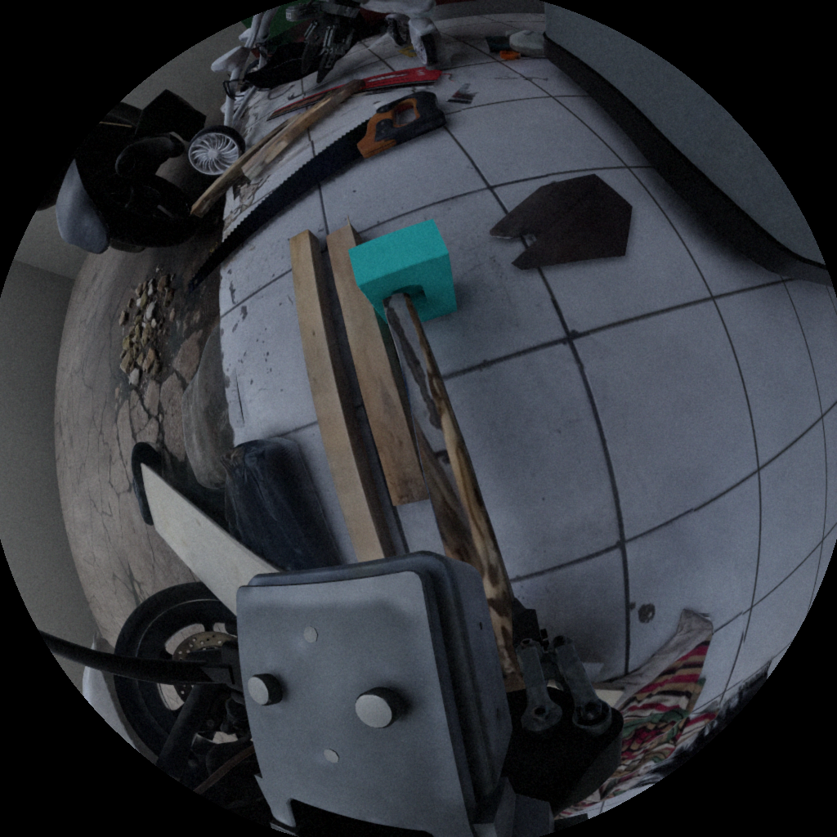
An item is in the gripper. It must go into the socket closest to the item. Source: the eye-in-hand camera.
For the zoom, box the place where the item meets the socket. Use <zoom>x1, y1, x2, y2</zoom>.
<zoom>280, 220, 530, 470</zoom>
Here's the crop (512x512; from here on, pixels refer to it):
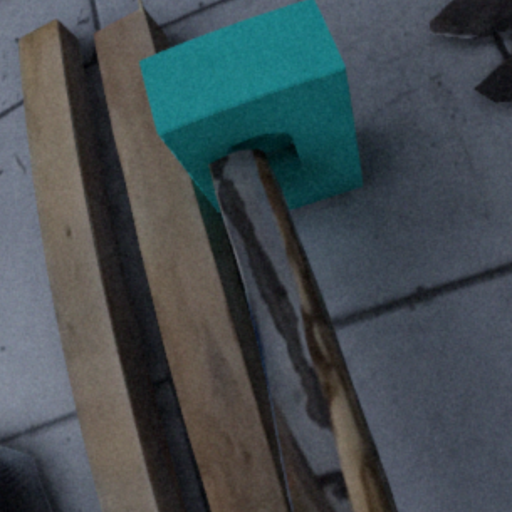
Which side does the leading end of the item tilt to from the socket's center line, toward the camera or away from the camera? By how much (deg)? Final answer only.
11 deg away
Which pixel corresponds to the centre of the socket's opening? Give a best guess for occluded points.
(265, 159)
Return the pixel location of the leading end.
(245, 177)
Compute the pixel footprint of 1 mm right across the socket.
2.7
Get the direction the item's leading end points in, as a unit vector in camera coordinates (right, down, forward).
[-0.27, -0.91, 0.31]
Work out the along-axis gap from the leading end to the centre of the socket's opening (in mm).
4.9
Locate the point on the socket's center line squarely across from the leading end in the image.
(269, 169)
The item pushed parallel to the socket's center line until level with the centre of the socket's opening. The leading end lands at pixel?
(242, 167)
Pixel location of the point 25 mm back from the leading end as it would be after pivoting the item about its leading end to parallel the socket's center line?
(263, 235)
